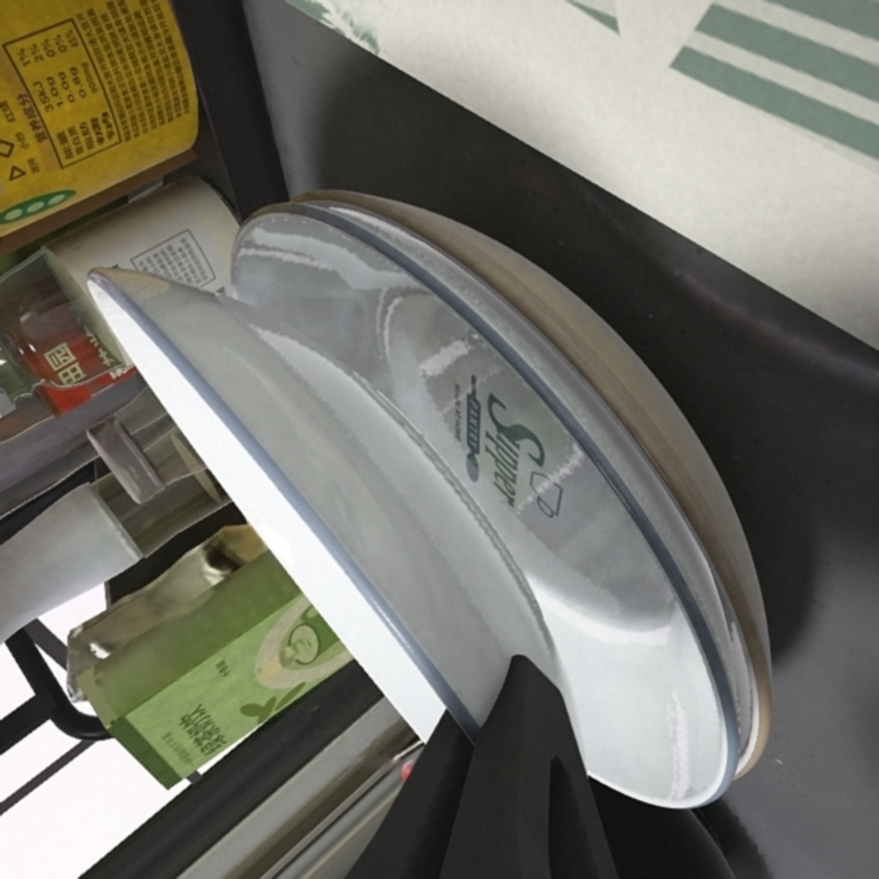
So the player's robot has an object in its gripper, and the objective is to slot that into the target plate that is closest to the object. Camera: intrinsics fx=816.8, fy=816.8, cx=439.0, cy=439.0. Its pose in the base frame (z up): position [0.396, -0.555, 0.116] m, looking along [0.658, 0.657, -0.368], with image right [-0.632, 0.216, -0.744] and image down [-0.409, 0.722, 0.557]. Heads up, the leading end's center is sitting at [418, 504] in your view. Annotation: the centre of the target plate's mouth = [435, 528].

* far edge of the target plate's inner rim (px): [375, 570]
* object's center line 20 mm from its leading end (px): [354, 556]
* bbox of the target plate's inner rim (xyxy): [235, 222, 719, 800]
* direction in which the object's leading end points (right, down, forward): [0.76, -0.59, 0.28]
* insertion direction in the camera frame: [0.74, -0.56, 0.37]
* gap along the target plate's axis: 10 mm
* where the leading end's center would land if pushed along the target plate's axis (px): [449, 481]

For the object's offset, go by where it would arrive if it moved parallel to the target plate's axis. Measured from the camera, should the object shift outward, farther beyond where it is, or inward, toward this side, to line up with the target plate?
Outward

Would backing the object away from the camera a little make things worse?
No

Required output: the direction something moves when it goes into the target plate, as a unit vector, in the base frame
[0.00, 0.00, -1.00]

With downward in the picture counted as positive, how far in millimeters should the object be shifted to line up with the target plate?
+7 mm

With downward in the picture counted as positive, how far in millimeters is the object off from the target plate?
-7 mm

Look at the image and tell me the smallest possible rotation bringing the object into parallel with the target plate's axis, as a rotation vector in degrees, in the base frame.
[5, -3, 0]

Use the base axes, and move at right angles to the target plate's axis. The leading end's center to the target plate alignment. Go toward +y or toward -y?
+y

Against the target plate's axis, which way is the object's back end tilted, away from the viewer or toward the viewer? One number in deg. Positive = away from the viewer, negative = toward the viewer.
6

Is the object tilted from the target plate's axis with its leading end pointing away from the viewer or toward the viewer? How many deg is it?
6° toward
